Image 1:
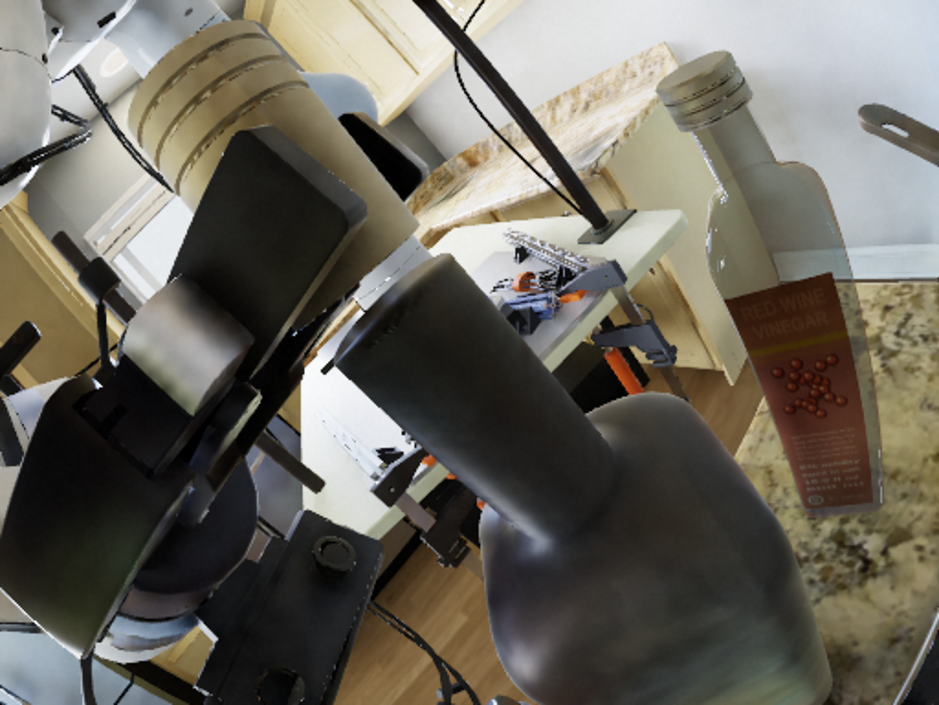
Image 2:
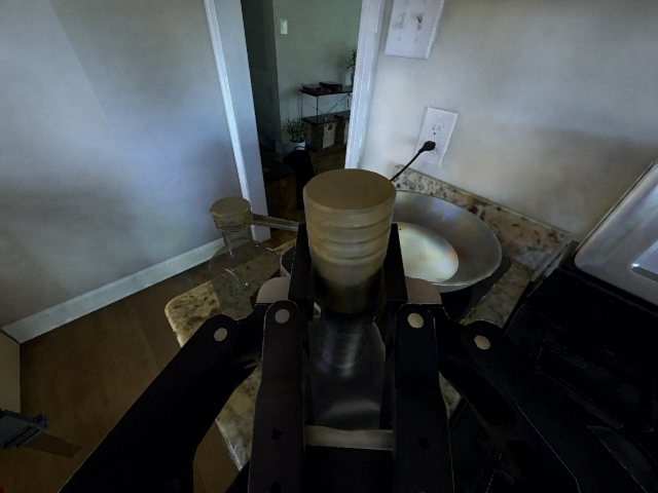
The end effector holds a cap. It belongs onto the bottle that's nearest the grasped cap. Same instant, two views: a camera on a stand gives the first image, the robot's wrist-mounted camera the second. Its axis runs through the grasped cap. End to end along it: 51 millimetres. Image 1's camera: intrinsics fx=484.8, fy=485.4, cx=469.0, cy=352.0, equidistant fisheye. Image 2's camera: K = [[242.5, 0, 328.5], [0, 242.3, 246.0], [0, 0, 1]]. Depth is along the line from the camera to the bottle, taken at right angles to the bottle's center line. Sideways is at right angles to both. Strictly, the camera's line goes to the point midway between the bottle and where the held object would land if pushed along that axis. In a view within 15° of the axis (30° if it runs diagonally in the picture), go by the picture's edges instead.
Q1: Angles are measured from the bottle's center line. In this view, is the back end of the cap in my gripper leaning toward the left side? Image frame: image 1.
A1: No
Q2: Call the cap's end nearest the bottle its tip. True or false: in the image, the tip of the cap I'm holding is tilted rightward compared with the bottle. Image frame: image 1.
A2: False
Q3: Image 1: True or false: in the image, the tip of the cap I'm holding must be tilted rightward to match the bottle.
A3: True
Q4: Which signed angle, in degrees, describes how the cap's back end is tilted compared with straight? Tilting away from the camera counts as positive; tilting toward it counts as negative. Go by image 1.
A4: +4°
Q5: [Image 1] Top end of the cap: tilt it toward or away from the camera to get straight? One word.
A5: toward
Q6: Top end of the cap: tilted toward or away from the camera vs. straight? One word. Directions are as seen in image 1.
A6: away
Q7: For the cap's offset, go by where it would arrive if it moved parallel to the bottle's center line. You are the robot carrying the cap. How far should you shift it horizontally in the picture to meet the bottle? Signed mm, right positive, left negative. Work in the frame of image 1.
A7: +0.6 mm
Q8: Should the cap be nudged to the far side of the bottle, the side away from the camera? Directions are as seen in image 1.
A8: No
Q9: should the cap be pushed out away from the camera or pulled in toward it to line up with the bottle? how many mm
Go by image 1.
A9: pulled in toward the camera, 3.7 mm
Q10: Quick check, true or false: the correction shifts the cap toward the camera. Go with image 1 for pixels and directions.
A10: True
